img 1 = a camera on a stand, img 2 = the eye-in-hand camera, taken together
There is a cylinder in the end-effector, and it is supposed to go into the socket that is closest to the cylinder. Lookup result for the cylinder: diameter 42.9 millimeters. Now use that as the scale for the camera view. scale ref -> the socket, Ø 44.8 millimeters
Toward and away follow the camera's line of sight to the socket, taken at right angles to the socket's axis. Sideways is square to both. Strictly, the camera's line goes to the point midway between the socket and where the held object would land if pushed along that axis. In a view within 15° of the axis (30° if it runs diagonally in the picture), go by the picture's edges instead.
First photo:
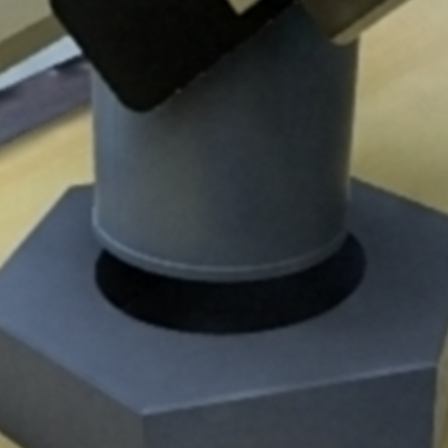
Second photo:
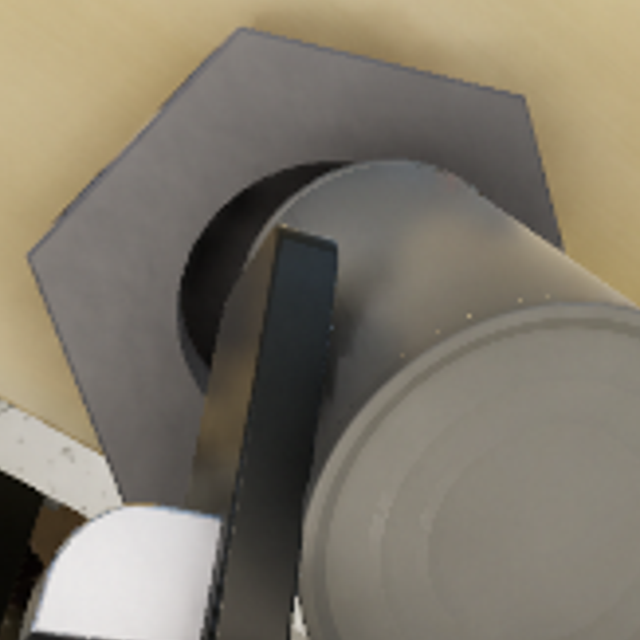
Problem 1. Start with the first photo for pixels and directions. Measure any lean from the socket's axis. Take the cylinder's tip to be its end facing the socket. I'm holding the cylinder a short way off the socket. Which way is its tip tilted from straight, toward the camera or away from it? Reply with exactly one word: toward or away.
toward
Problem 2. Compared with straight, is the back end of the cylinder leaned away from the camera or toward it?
Away from the camera
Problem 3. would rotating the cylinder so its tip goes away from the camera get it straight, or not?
yes
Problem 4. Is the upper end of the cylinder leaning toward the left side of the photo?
No
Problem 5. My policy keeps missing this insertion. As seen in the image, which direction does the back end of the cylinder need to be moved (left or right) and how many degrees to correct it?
Left, 4 degrees
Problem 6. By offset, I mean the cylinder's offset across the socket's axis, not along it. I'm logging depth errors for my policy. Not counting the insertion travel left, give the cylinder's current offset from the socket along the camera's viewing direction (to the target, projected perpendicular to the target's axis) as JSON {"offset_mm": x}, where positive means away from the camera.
{"offset_mm": 7.5}
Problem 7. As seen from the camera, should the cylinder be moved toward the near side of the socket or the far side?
near
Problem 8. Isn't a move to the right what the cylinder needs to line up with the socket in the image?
Yes
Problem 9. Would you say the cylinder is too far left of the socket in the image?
Yes
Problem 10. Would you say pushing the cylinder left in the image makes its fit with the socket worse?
Yes
